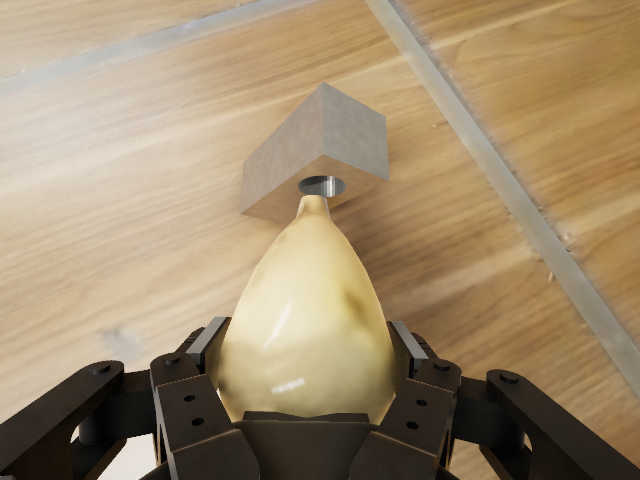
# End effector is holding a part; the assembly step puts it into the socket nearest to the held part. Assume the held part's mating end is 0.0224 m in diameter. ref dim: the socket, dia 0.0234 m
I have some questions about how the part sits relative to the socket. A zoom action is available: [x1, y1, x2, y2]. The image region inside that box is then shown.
[230, 160, 460, 390]
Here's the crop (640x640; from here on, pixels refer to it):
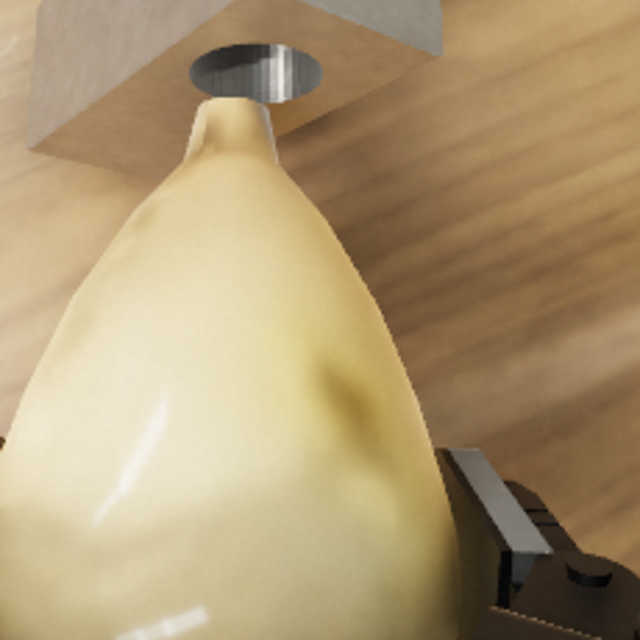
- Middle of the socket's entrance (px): (256, 75)
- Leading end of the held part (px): (233, 106)
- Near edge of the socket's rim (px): (257, 43)
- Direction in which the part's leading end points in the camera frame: [0.03, -0.96, 0.29]
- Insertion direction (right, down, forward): [0.01, -0.96, 0.29]
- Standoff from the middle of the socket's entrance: 6.6 mm
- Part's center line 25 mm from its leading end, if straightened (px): (231, 249)
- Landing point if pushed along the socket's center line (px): (234, 71)

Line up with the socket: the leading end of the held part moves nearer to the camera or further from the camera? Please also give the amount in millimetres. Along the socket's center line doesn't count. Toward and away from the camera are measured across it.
Further, 1.6 mm

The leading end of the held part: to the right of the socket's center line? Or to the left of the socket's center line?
Left

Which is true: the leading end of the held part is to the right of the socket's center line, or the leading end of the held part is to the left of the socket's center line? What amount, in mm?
Left, 3.8 mm

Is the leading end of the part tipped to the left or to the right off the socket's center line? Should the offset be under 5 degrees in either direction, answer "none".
none
